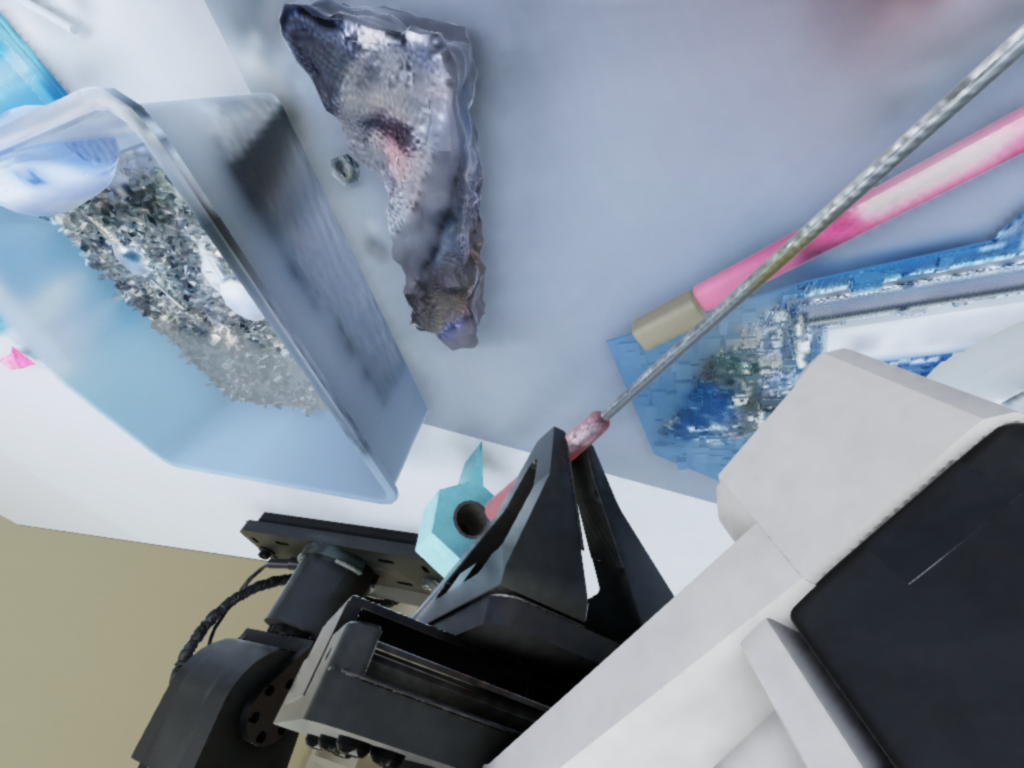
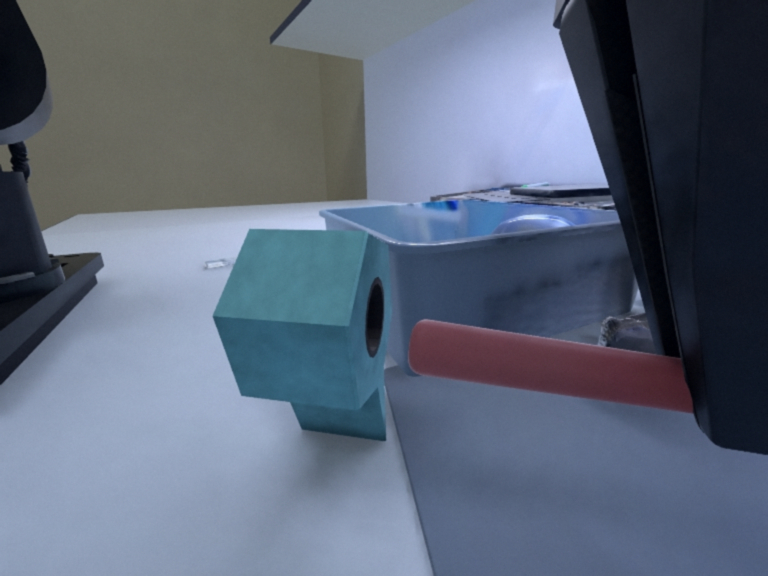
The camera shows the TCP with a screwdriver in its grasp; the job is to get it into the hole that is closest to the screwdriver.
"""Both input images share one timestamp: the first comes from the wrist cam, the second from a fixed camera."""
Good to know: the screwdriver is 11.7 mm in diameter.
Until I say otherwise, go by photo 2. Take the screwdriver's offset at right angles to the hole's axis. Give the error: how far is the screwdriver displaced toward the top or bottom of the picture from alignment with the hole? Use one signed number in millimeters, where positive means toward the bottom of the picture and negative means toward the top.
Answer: +5.6 mm
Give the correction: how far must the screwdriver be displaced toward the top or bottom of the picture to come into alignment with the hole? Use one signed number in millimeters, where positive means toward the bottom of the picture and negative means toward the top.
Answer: -5.6 mm
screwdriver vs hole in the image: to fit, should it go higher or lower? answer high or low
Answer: high
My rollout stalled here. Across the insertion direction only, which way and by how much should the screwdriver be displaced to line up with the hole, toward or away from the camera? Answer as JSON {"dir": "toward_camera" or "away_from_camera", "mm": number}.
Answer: {"dir": "away_from_camera", "mm": 5.2}
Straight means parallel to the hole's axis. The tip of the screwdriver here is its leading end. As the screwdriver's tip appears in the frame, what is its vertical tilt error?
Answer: Tip tilted up
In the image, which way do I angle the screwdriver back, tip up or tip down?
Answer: Tip down
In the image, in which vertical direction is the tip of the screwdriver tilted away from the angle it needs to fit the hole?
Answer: Up
